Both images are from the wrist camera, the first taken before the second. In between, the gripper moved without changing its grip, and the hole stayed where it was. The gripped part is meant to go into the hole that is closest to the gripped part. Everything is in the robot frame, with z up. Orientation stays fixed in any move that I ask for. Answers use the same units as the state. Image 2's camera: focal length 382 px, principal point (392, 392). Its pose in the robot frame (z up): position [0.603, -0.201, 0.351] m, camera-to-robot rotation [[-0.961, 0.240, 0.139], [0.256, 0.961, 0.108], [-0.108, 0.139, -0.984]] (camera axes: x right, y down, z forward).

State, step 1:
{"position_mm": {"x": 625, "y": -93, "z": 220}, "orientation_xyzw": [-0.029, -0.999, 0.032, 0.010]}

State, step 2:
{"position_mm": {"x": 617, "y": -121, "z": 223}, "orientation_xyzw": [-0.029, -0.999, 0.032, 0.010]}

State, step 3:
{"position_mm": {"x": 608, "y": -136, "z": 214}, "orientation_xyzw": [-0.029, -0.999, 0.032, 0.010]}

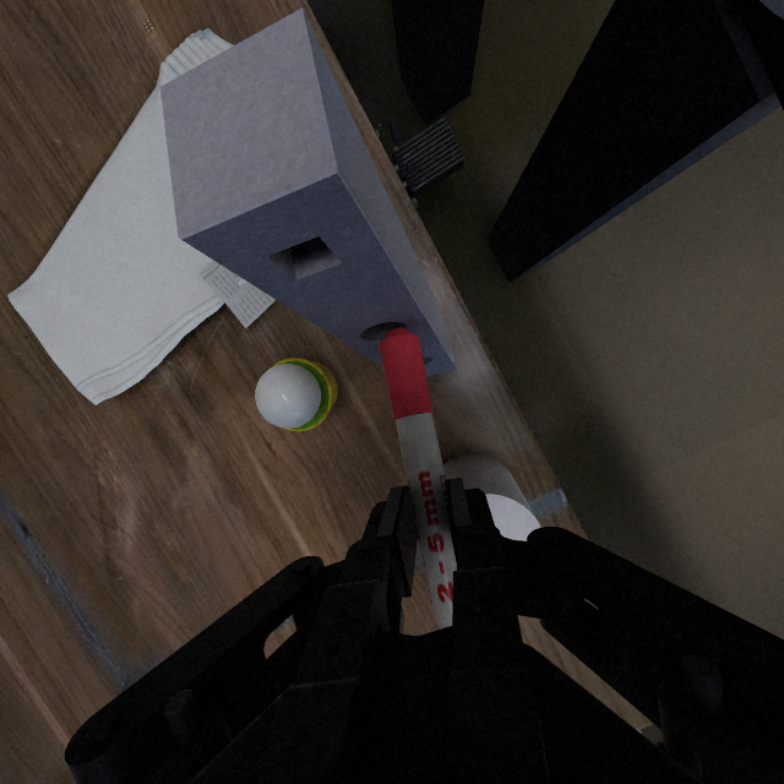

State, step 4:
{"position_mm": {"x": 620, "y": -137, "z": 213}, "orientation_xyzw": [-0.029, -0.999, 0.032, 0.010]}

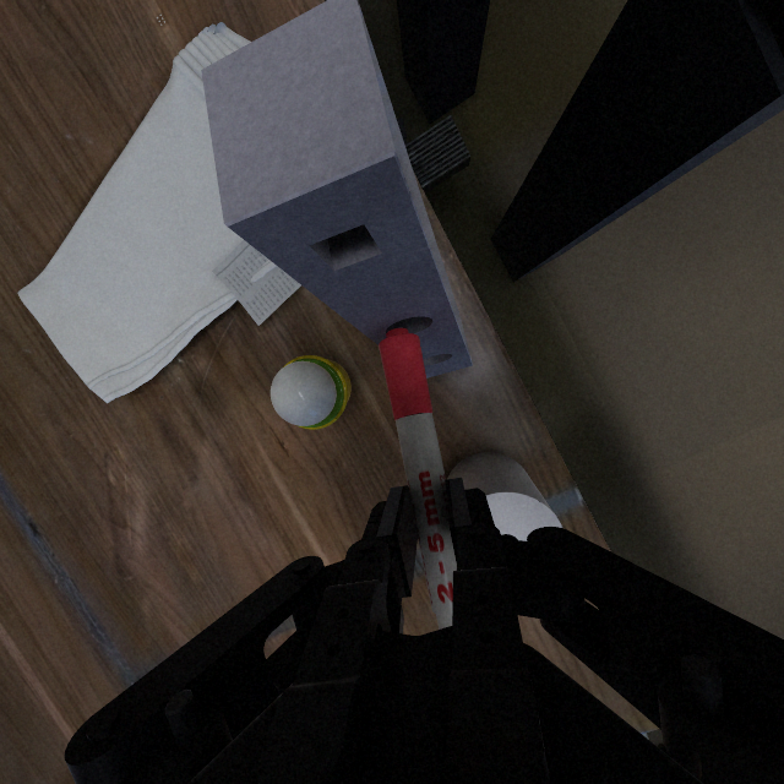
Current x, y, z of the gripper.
{"x": 620, "y": -137, "z": 213}
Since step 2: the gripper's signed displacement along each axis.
{"x": 3, "y": -16, "z": -10}
